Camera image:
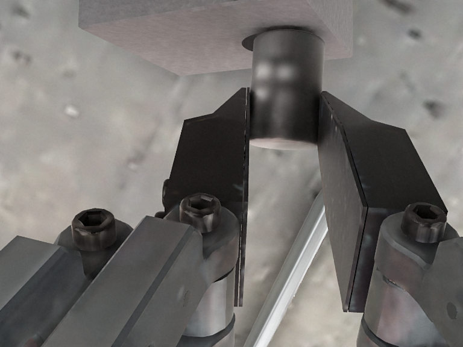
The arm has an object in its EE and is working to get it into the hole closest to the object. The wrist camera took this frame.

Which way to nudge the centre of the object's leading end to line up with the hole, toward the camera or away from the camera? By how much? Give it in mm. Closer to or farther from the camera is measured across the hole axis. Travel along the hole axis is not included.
away, 5.6 mm
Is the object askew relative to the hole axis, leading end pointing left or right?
right
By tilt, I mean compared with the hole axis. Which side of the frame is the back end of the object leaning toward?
Left
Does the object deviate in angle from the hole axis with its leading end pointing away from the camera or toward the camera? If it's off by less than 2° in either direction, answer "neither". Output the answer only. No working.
neither
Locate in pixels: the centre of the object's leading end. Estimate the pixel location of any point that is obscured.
(289, 41)
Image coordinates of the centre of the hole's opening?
(279, 43)
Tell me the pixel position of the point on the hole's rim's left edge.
(241, 44)
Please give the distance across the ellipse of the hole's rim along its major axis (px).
75 px
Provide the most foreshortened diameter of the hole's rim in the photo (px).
23 px
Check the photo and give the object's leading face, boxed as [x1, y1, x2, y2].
[253, 28, 325, 52]
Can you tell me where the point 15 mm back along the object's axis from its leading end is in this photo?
(285, 102)
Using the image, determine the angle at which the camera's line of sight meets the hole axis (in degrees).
72°
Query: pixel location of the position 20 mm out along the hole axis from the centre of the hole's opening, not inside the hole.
(278, 122)
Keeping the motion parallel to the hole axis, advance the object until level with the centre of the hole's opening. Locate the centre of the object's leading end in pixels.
(289, 36)
